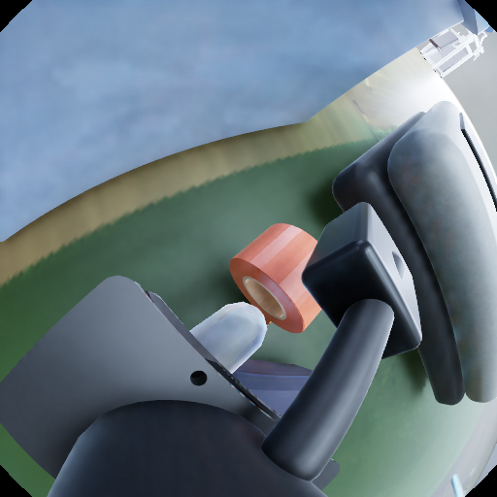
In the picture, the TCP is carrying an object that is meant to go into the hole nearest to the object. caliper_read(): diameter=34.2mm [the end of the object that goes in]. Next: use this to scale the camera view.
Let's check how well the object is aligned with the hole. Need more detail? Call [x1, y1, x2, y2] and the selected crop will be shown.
[170, 250, 320, 400]
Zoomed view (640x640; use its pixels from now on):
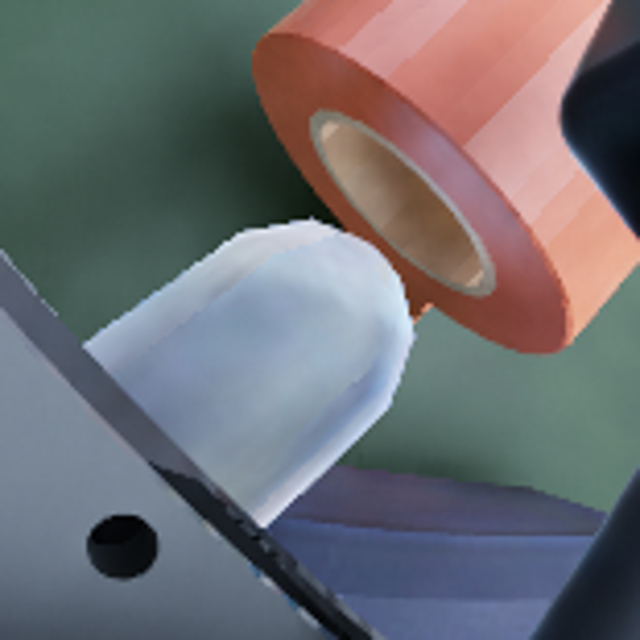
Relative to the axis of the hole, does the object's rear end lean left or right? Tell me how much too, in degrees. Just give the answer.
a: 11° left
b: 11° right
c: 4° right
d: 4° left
d
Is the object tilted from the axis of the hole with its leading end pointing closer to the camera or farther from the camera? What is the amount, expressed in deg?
closer, 1°
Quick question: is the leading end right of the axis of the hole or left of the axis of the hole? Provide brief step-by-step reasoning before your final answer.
Leading end at [379, 264], hole at [399, 206]
Gap along the axis ≈ 9.5 mm
Pushed straight in, it lands at [421, 222]
Its miss has a component of 26.3 px right
Scale that way ≈ 6.35 px/mm
Offset = 26.3 / 6.35 = 4.1 mm
Final answer: right
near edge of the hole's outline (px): [424, 179]
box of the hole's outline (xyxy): [321, 123, 482, 285]
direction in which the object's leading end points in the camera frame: [0.75, -0.55, 0.37]
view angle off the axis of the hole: 73°
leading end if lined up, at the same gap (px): [357, 247]
